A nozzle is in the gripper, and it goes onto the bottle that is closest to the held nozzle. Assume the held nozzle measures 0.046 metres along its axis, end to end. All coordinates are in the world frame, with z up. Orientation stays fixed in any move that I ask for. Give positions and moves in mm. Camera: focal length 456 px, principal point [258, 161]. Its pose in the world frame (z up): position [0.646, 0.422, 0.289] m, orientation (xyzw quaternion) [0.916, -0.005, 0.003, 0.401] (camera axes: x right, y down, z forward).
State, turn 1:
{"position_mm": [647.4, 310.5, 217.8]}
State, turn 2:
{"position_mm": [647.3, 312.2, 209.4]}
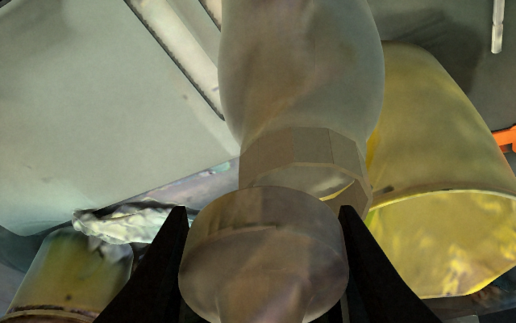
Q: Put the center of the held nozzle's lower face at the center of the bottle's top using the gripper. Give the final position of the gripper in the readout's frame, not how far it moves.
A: [658.7, 318.4, 202.4]
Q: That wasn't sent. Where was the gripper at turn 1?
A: [647.4, 310.5, 217.8]
